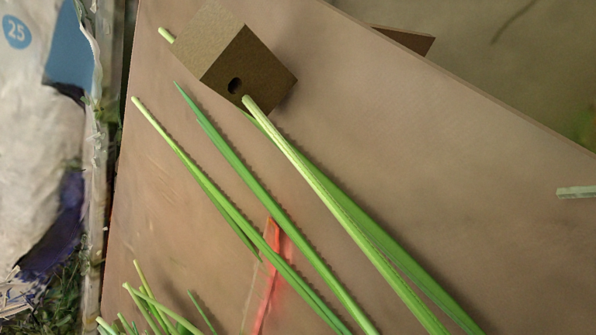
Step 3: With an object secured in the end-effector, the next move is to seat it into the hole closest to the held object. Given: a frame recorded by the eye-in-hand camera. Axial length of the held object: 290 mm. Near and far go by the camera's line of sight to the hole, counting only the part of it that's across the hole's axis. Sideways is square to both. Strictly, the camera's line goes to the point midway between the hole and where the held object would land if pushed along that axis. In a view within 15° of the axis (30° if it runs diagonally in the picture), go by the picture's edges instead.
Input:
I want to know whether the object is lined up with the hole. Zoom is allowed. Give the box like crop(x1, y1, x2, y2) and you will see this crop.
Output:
crop(200, 50, 300, 150)
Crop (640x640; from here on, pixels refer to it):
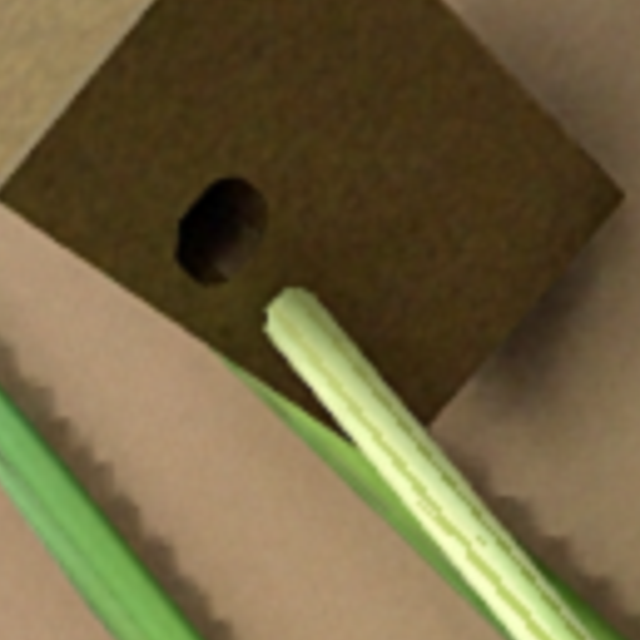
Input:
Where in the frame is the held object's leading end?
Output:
(286, 310)
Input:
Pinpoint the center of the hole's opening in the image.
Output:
(222, 232)
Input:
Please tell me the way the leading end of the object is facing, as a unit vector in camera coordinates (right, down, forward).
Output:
[-0.49, -0.60, 0.63]
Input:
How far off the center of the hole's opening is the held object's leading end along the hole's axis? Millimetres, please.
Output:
1.0 mm
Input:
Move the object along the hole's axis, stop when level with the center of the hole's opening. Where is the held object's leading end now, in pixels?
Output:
(278, 302)
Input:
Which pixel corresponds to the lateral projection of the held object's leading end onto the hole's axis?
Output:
(230, 239)
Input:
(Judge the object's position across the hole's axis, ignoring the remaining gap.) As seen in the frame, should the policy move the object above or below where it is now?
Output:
Above
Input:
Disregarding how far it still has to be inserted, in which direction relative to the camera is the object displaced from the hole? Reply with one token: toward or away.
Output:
away
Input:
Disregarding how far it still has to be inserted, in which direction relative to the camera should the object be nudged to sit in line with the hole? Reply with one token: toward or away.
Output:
toward
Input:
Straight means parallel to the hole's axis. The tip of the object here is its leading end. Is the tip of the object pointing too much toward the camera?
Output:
No
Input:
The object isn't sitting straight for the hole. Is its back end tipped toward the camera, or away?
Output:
Toward
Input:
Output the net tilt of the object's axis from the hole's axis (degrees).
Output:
11°
